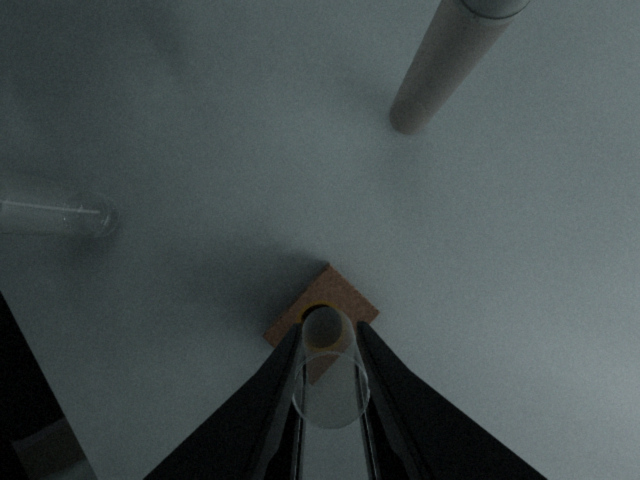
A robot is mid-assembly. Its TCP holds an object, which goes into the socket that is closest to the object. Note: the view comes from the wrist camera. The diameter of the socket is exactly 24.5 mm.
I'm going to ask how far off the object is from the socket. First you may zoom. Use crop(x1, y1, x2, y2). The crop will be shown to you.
crop(260, 250, 440, 430)
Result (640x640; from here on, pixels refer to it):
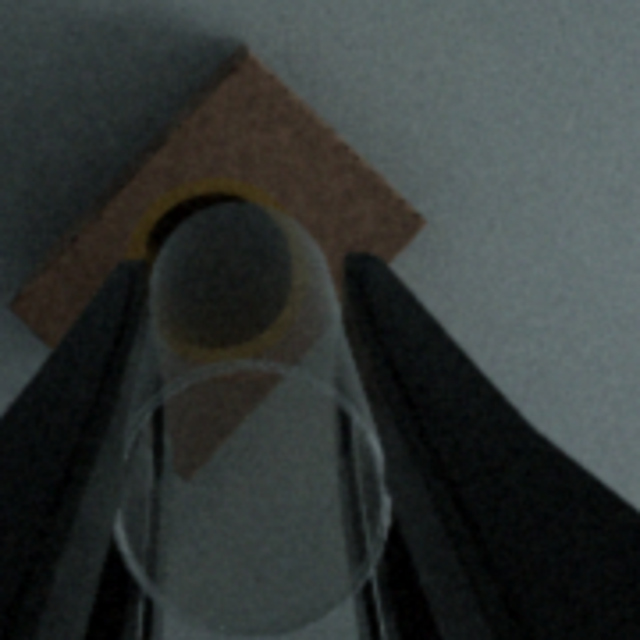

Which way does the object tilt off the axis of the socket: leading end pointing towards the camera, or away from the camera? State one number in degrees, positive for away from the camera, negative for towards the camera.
-3.5

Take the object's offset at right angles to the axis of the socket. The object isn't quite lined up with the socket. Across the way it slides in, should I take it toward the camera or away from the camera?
away

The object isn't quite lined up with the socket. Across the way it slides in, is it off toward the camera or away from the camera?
toward

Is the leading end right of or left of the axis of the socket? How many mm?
Right, 3.4 mm

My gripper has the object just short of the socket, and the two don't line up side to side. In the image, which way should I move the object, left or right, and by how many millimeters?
Left, 3.4 mm
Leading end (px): (240, 291)
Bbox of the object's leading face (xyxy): [150, 201, 331, 381]
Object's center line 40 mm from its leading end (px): (249, 498)
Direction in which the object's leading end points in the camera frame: [0.02, -0.02, 1.00]
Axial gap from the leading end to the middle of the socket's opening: 22.9 mm
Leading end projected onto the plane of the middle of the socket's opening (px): (237, 239)
